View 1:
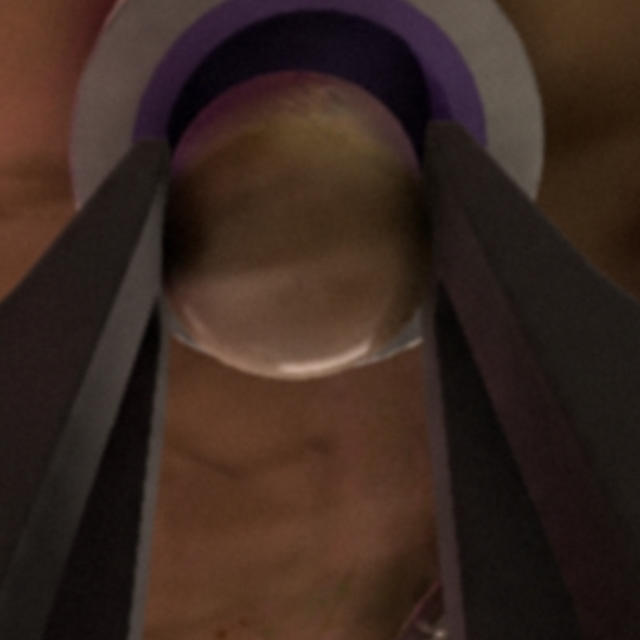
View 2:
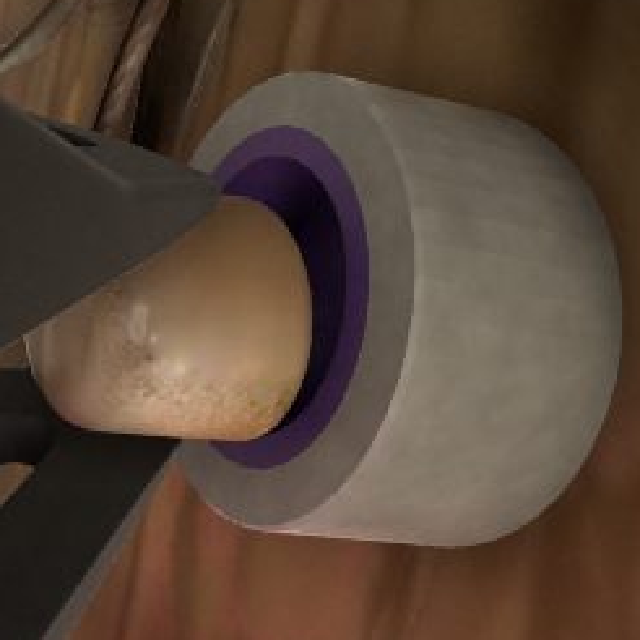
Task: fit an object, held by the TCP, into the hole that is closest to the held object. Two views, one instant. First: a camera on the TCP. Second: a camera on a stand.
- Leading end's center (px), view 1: (293, 189)
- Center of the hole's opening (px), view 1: (310, 155)
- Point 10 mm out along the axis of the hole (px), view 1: (319, 181)
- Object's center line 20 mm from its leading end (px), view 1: (295, 262)
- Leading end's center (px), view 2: (245, 317)
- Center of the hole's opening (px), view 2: (256, 292)
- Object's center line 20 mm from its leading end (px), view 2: (79, 306)
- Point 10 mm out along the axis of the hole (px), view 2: (178, 280)
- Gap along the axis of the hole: 2 mm
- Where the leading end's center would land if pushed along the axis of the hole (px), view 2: (264, 320)
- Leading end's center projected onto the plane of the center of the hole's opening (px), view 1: (291, 183)
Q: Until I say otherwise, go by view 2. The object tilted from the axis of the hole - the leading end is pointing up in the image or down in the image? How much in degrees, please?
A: Up, 4°
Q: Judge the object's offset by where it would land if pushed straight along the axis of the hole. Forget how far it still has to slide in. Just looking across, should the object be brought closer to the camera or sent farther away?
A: farther away
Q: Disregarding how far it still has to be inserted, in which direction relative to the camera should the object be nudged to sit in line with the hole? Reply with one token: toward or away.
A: away
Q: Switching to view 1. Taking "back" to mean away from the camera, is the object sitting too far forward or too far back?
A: too far back
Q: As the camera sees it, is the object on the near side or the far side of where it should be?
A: the far side
